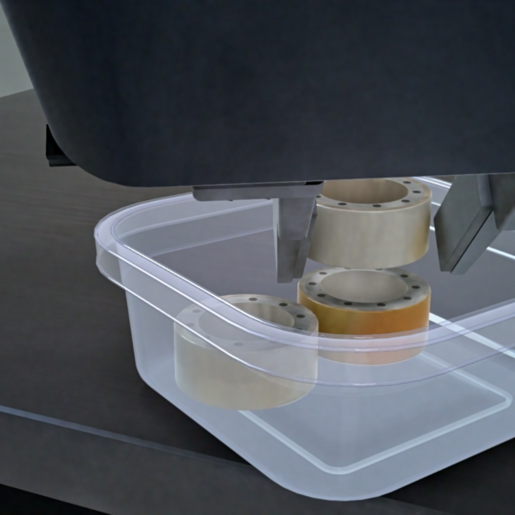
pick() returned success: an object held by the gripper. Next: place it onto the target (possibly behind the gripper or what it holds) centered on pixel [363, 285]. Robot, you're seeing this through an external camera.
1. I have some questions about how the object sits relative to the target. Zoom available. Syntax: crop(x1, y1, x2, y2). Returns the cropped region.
crop(220, 120, 450, 350)
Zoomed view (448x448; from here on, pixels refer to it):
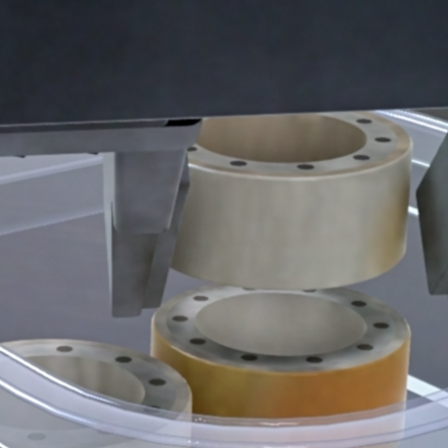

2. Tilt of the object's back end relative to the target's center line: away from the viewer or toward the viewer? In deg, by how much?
1 degree toward

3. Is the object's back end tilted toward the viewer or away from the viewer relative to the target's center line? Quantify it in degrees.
1 degree toward

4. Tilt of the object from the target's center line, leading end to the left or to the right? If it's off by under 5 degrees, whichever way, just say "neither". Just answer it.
neither

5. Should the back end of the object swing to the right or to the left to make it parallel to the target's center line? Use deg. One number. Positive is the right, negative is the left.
0

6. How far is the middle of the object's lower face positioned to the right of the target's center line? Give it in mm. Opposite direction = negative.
-1.5

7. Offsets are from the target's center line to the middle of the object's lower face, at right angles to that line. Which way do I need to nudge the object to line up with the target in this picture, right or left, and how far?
Right, 1.5 mm
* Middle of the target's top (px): (280, 322)
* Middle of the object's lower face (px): (273, 243)
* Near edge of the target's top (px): (278, 372)
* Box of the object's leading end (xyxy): [144, 200, 405, 292]
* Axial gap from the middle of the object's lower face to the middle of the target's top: 12.8 mm
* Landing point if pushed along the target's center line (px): (270, 319)
